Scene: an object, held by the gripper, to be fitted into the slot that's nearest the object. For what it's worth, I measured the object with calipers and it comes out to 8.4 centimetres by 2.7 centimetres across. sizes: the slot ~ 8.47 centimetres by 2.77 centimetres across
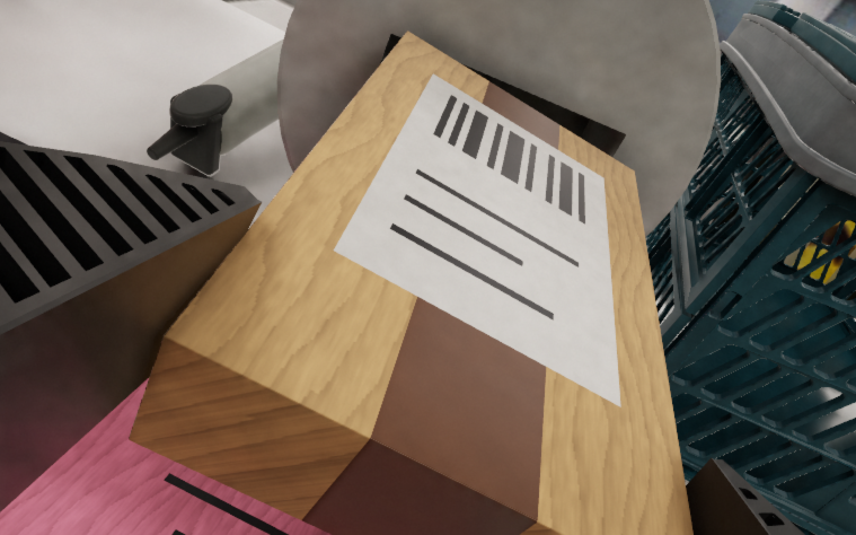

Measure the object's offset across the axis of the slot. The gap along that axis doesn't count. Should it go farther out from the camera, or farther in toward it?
Farther in toward the camera, 1 mm.

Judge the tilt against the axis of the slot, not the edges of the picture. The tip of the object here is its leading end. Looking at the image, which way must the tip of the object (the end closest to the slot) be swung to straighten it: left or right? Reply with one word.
left

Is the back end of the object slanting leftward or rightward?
It slants leftward.

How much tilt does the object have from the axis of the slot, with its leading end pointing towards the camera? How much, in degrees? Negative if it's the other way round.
+1

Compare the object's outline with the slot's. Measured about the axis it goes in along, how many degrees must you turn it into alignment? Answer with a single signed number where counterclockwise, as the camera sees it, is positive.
+6 degrees

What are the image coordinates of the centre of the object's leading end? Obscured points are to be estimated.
(501, 136)

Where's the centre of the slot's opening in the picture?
(495, 124)

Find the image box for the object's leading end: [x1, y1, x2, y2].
[371, 30, 635, 229]

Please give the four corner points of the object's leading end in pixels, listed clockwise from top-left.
(407, 30), (635, 171), (583, 229), (371, 103)

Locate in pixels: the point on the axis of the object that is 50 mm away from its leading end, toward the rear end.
(482, 217)

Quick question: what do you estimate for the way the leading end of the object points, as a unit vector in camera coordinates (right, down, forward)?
[0.19, -0.58, 0.79]

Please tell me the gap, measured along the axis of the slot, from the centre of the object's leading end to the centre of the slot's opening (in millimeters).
9 mm

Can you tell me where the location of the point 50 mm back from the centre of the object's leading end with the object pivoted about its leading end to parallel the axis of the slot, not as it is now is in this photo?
(516, 208)

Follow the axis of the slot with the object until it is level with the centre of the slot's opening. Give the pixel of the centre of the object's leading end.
(499, 127)

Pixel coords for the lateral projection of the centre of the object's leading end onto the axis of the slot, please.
(496, 133)
